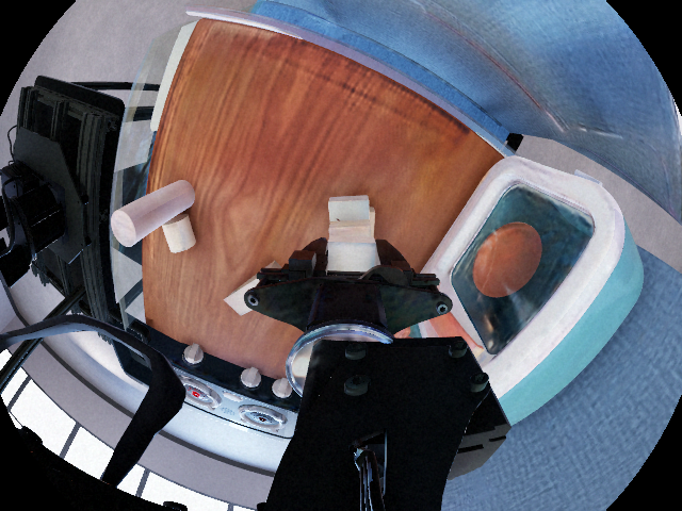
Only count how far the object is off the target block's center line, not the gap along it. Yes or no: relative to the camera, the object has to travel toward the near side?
Yes
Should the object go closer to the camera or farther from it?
Closer
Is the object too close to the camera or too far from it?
Too far
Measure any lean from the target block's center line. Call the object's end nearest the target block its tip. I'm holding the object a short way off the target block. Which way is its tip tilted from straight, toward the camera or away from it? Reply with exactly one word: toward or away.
away
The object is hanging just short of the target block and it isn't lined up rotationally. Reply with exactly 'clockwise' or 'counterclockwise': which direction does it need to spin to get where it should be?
counterclockwise
